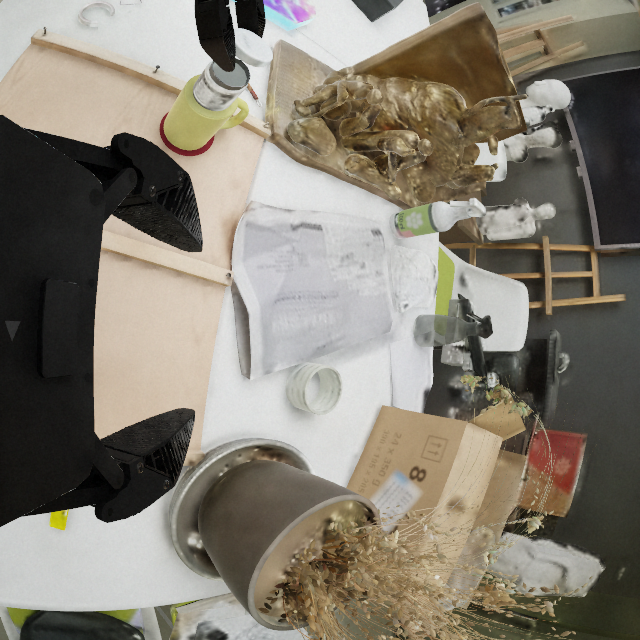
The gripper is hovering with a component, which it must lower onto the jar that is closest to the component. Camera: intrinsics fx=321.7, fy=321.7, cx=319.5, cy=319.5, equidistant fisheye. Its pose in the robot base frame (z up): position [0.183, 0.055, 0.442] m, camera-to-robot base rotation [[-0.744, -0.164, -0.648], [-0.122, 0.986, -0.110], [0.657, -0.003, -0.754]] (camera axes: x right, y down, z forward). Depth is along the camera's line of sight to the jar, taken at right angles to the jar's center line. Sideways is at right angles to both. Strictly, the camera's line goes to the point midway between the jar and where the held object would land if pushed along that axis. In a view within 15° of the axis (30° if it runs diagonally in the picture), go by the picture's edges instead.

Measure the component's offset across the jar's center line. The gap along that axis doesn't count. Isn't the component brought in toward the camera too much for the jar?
No
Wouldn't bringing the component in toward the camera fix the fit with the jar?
Yes
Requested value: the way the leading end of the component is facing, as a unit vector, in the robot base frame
[0.08, 0.19, -0.98]
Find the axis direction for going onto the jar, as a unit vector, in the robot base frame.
[0.00, 0.00, -1.00]
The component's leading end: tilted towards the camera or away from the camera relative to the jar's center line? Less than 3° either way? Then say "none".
Towards
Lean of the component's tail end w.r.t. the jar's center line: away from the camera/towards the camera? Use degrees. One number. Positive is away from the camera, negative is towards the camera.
12
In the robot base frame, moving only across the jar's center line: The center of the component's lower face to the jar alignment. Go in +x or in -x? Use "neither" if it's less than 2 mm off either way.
neither
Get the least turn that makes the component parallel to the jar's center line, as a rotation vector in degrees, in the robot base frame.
[-11, 5, 0]
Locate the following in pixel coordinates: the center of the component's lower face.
(247, 50)
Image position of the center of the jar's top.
(231, 70)
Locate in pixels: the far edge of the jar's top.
(240, 60)
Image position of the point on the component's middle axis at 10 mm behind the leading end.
(252, 44)
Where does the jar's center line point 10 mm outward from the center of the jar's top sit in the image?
(235, 66)
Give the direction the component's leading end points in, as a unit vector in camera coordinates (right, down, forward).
[-0.72, 0.18, 0.67]
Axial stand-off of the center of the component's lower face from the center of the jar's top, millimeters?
33.3 mm
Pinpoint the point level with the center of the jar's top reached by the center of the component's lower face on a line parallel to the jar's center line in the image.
(233, 66)
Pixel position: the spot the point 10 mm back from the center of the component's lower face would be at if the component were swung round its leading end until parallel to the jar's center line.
(252, 45)
